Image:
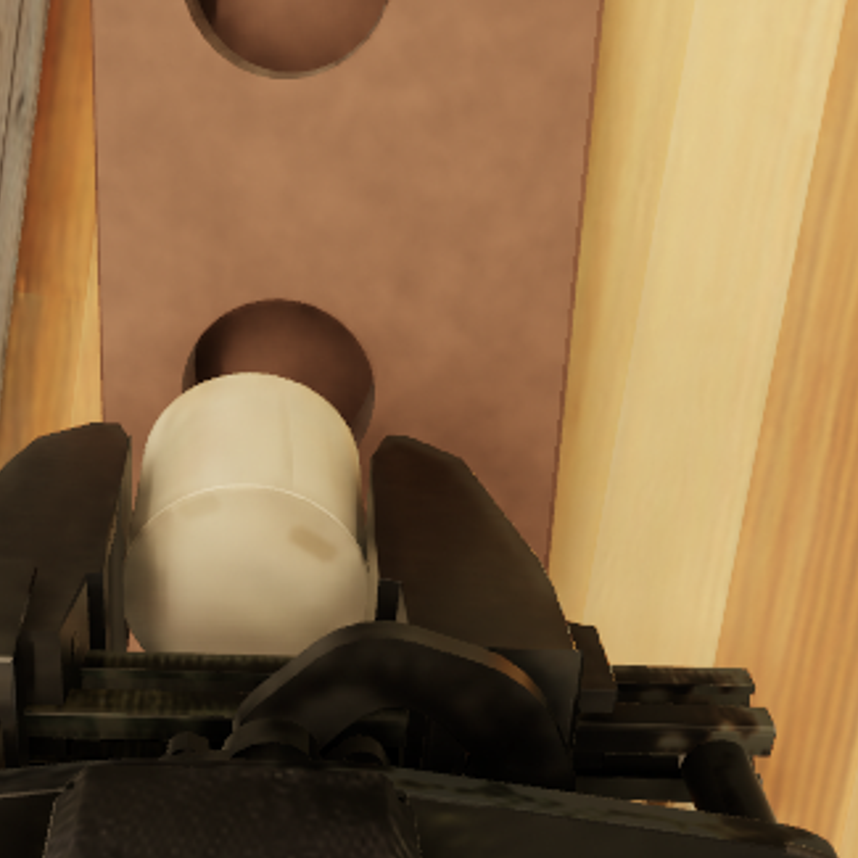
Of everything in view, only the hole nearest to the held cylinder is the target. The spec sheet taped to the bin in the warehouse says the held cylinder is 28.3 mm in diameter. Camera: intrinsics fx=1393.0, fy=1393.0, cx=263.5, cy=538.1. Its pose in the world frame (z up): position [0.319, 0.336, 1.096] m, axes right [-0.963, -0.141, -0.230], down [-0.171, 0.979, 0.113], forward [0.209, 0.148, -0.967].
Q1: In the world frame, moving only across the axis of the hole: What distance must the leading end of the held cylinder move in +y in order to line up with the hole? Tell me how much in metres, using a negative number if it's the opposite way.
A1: -0.0019

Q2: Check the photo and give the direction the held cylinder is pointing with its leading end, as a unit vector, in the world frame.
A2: [0.25, -0.37, -0.89]

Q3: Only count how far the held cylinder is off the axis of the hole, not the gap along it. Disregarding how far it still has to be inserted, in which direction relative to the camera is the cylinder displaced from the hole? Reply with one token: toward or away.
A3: away

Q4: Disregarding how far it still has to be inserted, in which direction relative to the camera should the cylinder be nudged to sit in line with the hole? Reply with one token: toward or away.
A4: toward

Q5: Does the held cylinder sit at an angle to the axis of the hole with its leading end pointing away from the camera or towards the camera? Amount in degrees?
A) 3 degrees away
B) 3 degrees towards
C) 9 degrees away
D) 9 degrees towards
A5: D

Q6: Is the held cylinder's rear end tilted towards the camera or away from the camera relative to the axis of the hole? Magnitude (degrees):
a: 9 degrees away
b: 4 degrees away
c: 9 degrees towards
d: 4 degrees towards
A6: a

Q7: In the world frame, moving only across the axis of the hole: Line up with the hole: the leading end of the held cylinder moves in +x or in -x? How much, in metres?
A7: 0.0017 m -x

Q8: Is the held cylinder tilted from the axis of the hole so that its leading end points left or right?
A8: Left

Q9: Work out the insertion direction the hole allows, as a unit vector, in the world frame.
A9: [0.20, -0.23, -0.95]
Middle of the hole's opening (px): (277, 395)
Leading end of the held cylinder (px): (251, 470)
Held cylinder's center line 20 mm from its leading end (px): (247, 549)
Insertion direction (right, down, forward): [0.06, -0.36, 0.93]
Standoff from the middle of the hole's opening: 0.0309 m
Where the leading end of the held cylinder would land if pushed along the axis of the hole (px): (265, 406)
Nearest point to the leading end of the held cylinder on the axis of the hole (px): (265, 458)
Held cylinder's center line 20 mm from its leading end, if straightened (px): (239, 525)
